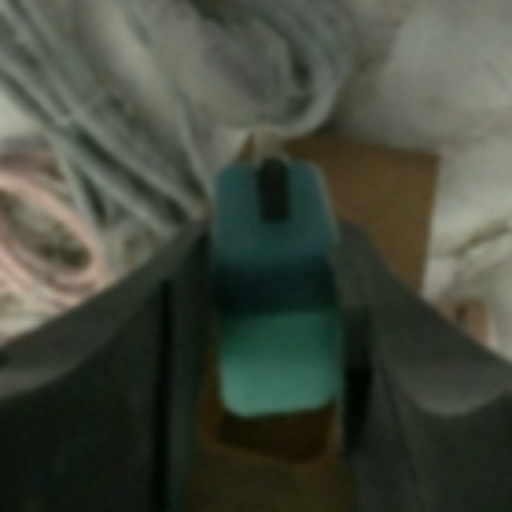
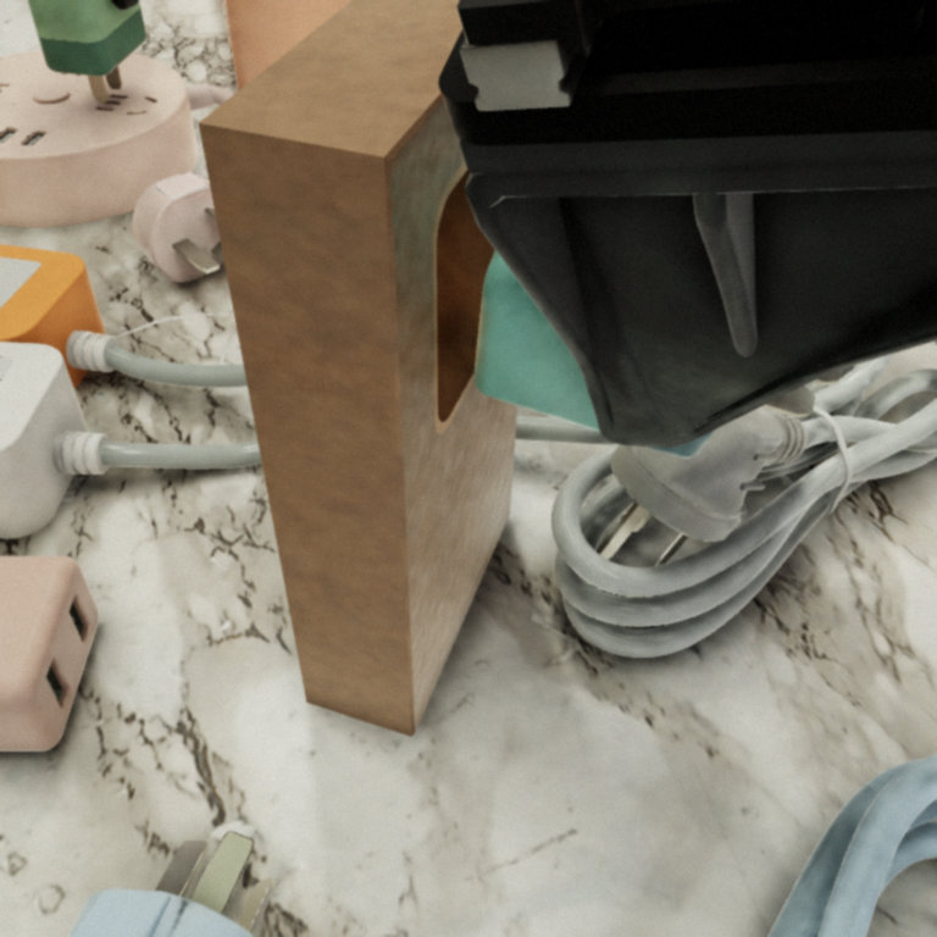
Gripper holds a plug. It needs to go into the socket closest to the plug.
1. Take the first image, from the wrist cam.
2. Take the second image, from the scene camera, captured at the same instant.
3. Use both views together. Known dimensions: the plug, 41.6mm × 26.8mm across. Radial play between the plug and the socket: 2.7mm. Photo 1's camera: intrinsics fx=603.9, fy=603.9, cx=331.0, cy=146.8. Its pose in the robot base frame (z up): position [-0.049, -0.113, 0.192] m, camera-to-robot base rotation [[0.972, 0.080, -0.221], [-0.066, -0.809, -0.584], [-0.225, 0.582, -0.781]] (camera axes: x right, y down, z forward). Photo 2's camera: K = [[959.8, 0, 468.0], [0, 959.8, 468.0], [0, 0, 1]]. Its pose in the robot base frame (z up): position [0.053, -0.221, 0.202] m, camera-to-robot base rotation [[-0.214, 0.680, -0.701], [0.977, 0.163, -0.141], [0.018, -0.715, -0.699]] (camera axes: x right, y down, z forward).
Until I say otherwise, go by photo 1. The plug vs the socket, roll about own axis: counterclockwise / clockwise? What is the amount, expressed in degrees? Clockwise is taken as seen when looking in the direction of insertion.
21° counterclockwise
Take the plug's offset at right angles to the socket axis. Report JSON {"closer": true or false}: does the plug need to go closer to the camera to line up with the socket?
{"closer": true}
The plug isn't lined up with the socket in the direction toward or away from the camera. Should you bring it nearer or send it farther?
Nearer
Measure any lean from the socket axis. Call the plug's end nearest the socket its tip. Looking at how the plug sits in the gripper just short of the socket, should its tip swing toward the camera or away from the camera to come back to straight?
Its tip should swing 9° away from the camera.
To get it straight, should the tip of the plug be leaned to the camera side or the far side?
Lean it 9° to the far side.
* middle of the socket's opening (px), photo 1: (283, 365)
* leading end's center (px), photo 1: (274, 349)
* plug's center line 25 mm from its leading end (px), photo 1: (273, 275)
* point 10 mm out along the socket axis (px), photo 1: (283, 342)
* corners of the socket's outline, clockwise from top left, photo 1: (253, 284), (359, 307), (321, 470), (189, 435)
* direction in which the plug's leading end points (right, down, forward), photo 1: [-0.03, 0.88, 0.48]
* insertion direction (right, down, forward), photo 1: [-0.05, 0.79, 0.61]
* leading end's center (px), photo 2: (495, 287)
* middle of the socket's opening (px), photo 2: (468, 285)
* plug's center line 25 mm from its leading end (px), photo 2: (626, 328)
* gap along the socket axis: 0.4 cm
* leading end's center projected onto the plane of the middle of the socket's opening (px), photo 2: (472, 283)
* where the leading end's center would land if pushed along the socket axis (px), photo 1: (275, 359)
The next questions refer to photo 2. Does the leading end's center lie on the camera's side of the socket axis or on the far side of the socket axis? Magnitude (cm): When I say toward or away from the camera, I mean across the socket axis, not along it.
0.3 cm to the far side
